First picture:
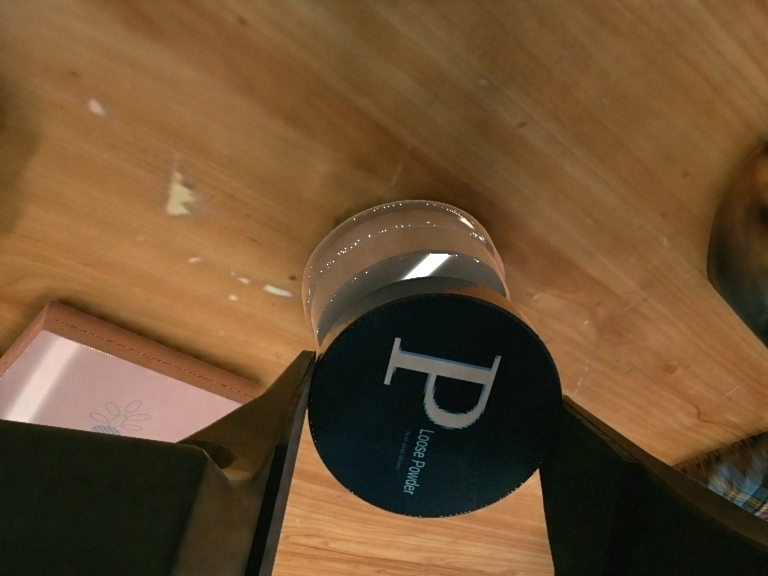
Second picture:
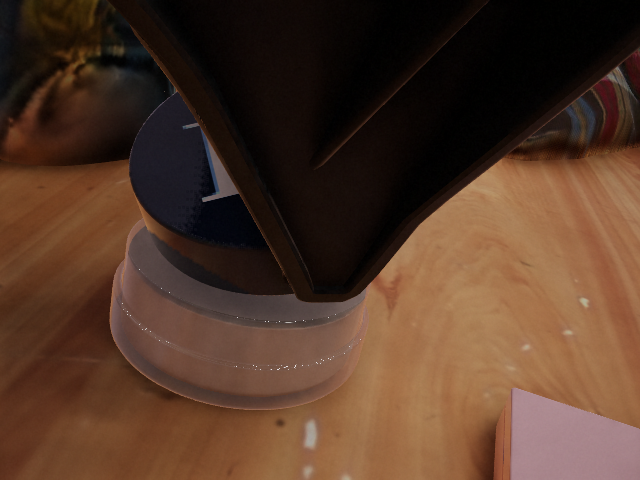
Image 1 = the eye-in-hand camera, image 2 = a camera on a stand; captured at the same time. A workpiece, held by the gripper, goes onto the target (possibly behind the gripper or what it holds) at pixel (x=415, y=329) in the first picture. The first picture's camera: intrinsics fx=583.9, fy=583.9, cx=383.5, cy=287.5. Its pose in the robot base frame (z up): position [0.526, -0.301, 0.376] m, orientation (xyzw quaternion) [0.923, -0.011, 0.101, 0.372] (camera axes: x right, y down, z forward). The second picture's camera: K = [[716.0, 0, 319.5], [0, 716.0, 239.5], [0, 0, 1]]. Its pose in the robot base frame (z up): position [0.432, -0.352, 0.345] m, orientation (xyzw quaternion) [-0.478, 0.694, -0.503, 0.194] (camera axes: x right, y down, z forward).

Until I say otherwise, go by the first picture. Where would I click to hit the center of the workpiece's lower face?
(430, 387)
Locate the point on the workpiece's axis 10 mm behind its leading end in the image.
(433, 406)
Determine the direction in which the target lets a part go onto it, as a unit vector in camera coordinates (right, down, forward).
[-0.19, -0.68, 0.70]
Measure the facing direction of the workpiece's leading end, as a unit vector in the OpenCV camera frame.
[-0.01, -0.32, 0.95]
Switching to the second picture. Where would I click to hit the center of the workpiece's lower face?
(284, 185)
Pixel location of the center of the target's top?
(252, 253)
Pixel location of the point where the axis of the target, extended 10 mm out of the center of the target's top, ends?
(260, 215)
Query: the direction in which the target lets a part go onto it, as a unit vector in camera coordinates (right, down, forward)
[-0.21, 0.88, 0.42]
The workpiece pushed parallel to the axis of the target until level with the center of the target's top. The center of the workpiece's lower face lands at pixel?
(271, 251)
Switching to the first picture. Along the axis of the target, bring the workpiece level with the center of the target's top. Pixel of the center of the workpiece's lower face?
(416, 341)
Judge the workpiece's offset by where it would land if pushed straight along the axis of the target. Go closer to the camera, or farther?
Closer.
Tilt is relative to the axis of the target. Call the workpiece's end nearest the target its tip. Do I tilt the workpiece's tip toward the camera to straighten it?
Yes.
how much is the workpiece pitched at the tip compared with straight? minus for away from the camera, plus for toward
-27°
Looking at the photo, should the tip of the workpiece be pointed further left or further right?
It should be pointed further left.
